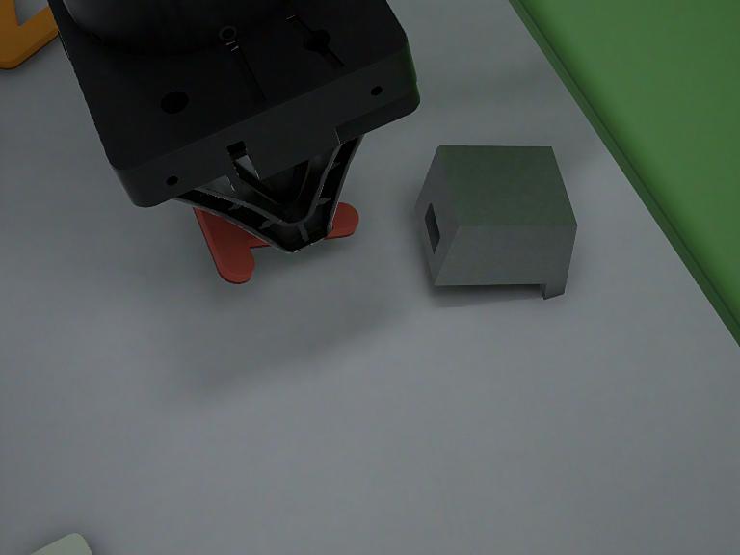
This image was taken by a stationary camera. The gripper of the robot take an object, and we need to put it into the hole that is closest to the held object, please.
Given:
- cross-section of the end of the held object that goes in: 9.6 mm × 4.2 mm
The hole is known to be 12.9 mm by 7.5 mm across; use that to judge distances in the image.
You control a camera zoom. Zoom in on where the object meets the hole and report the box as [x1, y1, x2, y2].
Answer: [290, 120, 490, 320]
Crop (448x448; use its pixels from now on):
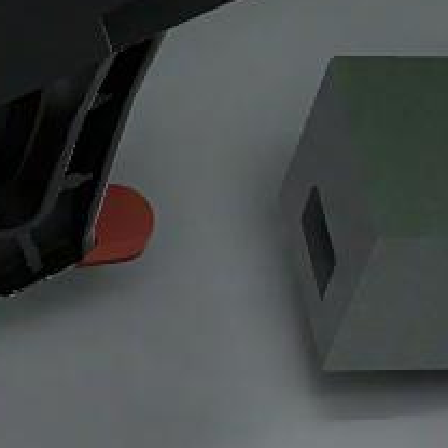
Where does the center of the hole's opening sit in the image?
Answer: (318, 240)
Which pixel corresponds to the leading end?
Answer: (149, 217)
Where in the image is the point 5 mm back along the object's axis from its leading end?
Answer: (113, 221)
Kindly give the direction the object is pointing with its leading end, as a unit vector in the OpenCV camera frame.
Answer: [0.90, -0.13, 0.42]
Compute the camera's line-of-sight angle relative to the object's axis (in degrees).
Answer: 65
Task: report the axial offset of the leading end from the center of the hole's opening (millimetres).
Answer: 19.0
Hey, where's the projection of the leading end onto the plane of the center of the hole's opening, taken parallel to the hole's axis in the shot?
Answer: (296, 216)
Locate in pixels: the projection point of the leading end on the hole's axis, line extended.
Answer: (169, 241)
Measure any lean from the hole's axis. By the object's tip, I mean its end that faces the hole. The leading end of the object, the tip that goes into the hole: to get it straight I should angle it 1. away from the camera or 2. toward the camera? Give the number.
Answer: 2
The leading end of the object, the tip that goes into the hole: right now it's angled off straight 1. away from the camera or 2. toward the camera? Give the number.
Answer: 1
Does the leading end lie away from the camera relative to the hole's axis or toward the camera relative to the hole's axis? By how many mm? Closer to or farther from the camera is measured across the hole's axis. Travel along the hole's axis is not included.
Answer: 8.5 mm away
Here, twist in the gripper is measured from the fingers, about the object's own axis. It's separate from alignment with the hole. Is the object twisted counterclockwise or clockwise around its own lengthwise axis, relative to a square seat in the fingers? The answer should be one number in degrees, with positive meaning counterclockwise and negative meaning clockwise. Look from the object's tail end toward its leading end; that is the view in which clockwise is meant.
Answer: -5
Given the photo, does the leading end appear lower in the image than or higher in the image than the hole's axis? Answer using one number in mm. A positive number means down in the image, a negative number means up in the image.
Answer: -3.0
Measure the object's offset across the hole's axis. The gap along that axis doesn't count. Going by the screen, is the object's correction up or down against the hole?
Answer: The correction is down on the screen.
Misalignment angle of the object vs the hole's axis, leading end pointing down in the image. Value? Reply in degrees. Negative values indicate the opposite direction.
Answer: -6
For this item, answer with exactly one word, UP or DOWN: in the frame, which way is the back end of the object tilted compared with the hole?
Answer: DOWN
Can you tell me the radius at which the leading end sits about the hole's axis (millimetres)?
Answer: 9.0
